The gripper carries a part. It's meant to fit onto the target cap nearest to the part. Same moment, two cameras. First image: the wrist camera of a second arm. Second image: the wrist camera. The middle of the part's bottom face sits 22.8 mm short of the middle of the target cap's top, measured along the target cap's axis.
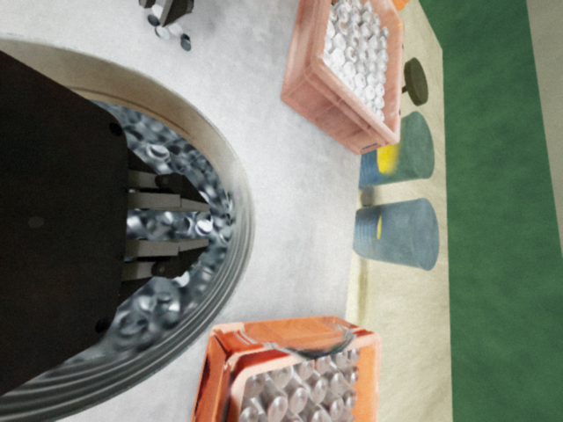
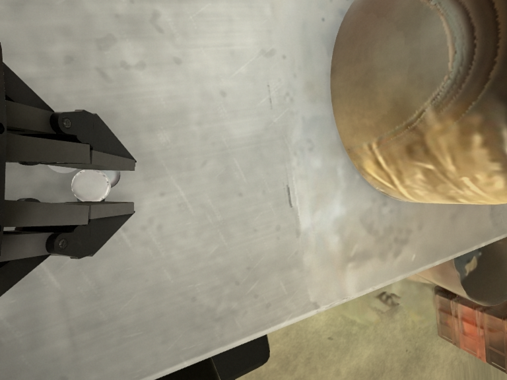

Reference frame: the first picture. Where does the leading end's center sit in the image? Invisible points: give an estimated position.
(159, 13)
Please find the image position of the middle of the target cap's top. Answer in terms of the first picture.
(162, 32)
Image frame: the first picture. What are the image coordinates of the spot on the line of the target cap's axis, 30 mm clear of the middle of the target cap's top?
(163, 14)
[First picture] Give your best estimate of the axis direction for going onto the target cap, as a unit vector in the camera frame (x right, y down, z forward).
[-0.58, 0.08, 0.81]
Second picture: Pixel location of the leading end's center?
(92, 185)
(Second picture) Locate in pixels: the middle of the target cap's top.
(103, 174)
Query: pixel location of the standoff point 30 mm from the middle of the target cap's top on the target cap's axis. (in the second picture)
(97, 175)
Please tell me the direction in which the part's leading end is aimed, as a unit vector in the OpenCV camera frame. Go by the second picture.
[-0.31, -0.04, 0.95]
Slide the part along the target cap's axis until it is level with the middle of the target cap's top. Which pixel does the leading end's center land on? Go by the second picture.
(97, 184)
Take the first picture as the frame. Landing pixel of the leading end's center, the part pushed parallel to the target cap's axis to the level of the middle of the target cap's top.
(159, 27)
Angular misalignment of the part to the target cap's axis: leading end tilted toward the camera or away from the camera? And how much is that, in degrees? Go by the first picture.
Toward, 4°
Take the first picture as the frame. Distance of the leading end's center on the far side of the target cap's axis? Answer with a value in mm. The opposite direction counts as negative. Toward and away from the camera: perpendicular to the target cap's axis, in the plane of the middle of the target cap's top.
5.9
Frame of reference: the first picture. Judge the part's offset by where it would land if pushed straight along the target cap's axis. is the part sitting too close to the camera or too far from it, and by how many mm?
too far from the camera, 5.9 mm
